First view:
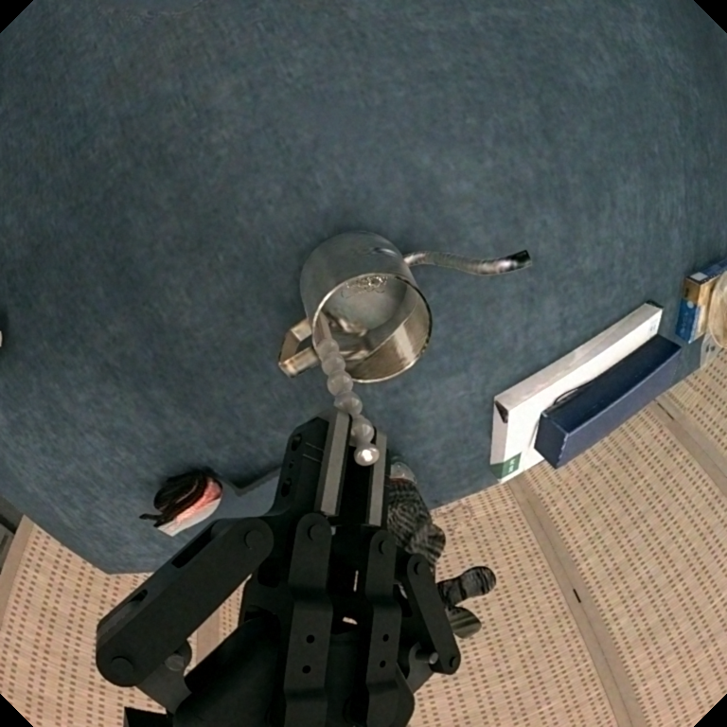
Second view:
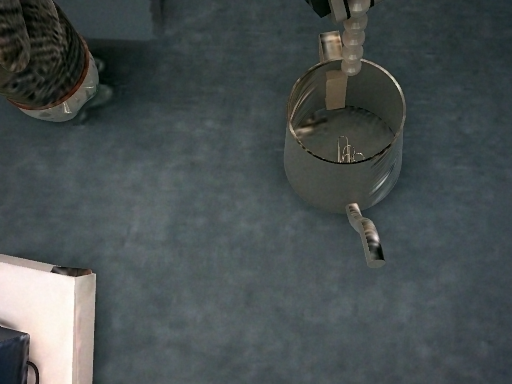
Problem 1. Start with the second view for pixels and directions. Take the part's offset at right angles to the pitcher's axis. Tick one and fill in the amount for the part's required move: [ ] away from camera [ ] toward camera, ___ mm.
Toward camera, 25 mm
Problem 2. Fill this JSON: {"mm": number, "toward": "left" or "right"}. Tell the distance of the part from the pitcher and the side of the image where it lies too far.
{"mm": 1, "toward": "right"}
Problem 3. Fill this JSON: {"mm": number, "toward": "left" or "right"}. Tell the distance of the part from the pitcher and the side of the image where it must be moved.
{"mm": 1, "toward": "left"}
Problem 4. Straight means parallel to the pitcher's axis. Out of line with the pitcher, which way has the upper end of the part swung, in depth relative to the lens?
Toward the lens
